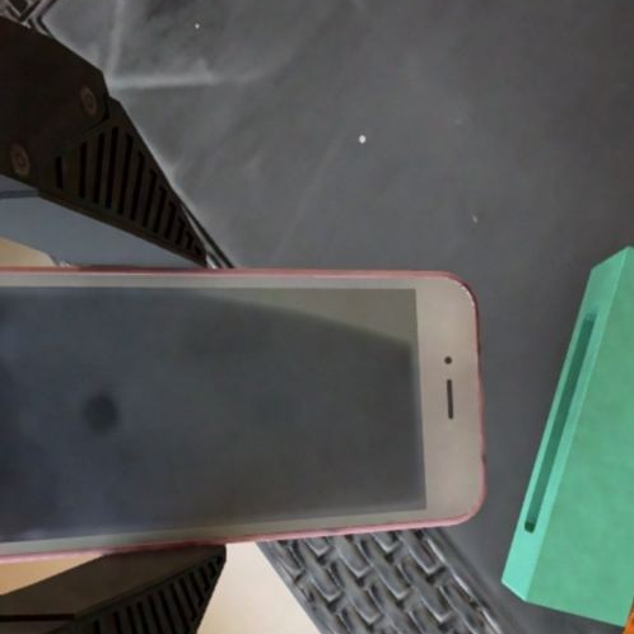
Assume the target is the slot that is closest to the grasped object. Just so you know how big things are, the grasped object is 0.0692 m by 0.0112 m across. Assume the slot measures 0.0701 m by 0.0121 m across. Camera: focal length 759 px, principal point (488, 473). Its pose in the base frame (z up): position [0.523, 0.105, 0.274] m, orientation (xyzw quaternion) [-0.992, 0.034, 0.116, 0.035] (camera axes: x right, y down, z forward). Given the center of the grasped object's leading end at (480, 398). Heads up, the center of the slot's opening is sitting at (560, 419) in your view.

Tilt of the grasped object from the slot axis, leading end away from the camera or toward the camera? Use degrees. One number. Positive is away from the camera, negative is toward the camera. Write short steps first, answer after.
If it were straight, the grasped object would be seen about 80° from end-on
It's seen about 74° from end-on
Its back end leans 80 - 74 = 6° toward the camera, so its leading end points away from the camera
Answer: +6
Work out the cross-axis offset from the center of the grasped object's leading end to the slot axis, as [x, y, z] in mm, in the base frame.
[-2.2, 2.9, -6.2]
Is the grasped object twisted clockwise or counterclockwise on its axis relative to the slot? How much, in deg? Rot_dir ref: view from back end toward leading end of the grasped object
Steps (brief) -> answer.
Across its leading end, its midline runs from (475, 294) to (484, 500)
Matched to the slot, that would run from (475, 294) to (484, 500)
So it's rolled about 0°
Answer: 0°
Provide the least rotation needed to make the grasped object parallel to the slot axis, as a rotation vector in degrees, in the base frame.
[-10, -2, -17]
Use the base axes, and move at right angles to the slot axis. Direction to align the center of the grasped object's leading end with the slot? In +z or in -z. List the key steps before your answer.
Move down in the image ≈ -1.3 mm, along [-0.38, -0.92, -0.08]
Move away from the camera ≈ 7.1 mm, along [-0.39, 0.24, -0.89]
z: -1.3 × -0.08 + 7.1 × -0.89 = -6.2 mm
Answer: -z
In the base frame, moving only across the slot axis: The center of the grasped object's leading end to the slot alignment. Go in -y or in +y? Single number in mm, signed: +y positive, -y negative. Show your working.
Move down in the image ≈ -1.3 mm, along [-0.38, -0.92, -0.08]
Move away from the camera ≈ 7.1 mm, along [-0.39, 0.24, -0.89]
y: -1.3 × -0.92 + 7.1 × 0.24 = 2.9 mm
Answer: +2.9
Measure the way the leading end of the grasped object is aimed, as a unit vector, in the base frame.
[0.87, 0.03, -0.50]
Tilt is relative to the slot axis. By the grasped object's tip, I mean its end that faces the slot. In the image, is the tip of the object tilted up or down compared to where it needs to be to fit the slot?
up
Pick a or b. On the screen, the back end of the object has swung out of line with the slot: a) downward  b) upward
a
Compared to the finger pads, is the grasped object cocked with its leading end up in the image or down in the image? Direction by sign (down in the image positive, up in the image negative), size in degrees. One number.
0
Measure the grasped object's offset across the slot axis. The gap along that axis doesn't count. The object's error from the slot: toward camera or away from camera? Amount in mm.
Toward camera, 7.1 mm.
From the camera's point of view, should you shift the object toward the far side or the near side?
The far side
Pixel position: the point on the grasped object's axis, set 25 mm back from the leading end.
(392, 401)
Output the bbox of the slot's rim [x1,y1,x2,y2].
[522, 303, 600, 534]
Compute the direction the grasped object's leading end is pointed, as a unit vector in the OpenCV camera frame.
[0.96, -0.06, 0.29]
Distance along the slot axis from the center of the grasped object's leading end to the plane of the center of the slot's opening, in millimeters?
26.4 mm
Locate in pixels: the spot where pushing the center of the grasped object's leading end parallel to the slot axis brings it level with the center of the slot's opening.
(565, 425)
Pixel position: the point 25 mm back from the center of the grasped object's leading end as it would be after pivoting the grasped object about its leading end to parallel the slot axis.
(394, 371)
